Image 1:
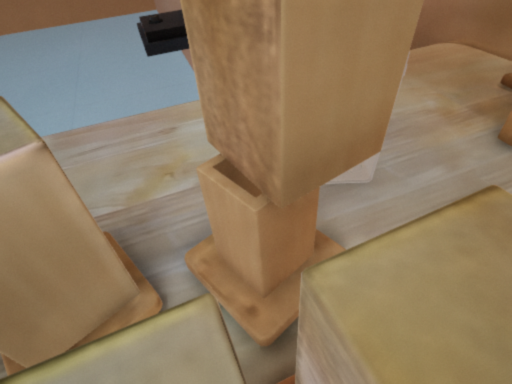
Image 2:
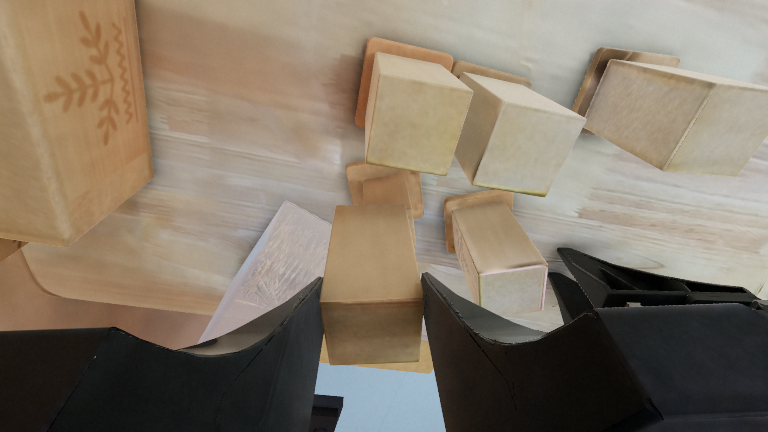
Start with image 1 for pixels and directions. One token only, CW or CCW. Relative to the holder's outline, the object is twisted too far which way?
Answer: CW
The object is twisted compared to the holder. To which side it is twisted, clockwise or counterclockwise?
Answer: Clockwise
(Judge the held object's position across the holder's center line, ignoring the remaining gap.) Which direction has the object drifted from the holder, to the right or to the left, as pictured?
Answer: It has drifted to the right.
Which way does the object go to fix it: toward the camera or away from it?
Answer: Toward the camera, 5.6 mm.
